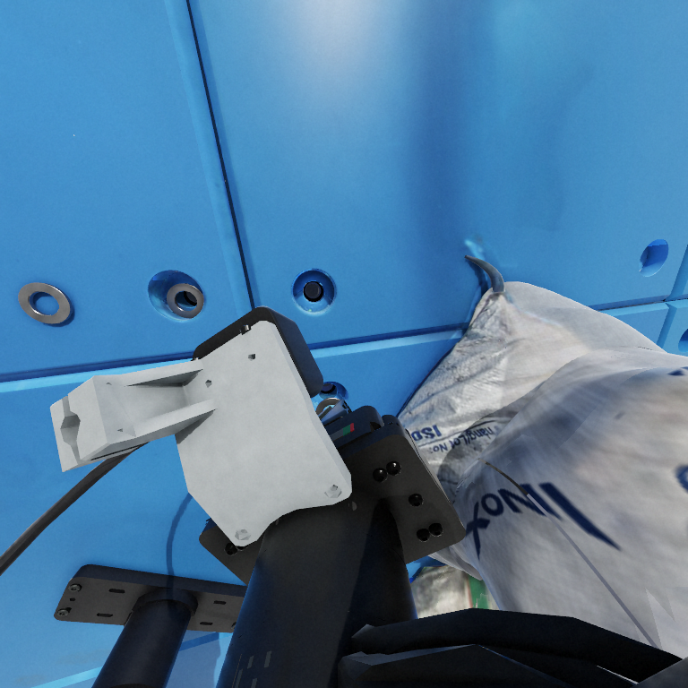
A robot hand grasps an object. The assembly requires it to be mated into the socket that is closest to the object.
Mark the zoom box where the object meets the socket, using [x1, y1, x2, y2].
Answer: [270, 340, 370, 440]
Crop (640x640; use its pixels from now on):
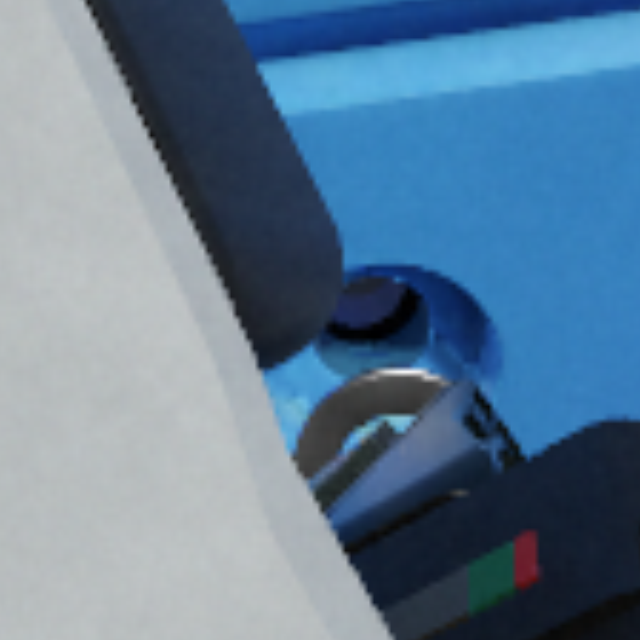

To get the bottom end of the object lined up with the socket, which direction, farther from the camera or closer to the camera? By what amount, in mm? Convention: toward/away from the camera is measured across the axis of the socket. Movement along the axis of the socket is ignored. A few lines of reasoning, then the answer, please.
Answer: Leading end at (396, 466), socket at (381, 376)
Gap along the axis ≈ 27.3 mm
Pushed straight in, it lands at (378, 367)
Its miss has a component of 9.2 px closer to the camera
Scale that way ≈ 5.46 px/mm
Offset = 9.2 / 5.46 = 1.7 mm
Answer: farther, 1.7 mm

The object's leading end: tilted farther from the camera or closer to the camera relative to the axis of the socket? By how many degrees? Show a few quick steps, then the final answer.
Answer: If it were straight, the object would be seen about 34° from end-on
It's seen about 25° from end-on
Its rear end leans 34 - 25 = 9° closer to the camera, so its leading end points farther from the camera
Answer: farther, 9°

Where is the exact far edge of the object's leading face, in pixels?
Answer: (413, 564)

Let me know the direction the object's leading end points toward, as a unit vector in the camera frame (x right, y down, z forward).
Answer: [-0.09, -0.11, 0.99]
